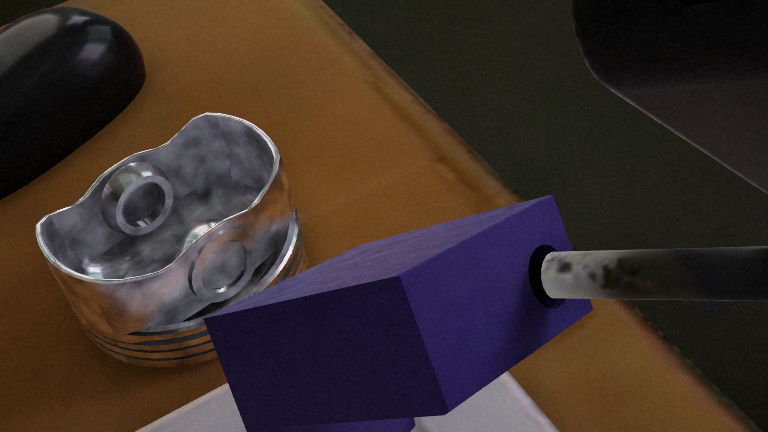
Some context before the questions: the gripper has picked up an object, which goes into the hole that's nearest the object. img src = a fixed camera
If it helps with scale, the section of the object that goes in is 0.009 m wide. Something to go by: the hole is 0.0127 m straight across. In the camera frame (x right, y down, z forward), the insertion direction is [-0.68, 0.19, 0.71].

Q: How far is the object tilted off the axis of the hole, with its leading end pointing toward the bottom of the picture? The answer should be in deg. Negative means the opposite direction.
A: -8

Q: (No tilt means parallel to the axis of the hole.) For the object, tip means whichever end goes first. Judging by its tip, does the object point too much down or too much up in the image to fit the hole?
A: up

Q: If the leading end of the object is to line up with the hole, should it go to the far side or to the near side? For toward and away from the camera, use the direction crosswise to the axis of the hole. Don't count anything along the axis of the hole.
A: far side

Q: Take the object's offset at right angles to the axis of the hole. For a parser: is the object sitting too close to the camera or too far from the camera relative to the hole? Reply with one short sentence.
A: It is too close to the camera.

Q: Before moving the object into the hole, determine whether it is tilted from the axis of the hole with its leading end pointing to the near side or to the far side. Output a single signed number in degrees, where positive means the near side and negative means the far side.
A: +1

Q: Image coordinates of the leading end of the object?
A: x=553, y=275

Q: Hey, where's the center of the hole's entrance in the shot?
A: x=549, y=276

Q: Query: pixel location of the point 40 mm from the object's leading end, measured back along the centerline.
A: x=756, y=273

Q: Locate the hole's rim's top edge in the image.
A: x=542, y=244

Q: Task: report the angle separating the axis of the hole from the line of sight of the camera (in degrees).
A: 53°

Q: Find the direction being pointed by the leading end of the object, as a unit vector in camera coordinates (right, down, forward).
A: [-0.71, 0.05, 0.70]

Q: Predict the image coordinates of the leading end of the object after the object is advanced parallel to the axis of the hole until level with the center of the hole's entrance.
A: x=541, y=277
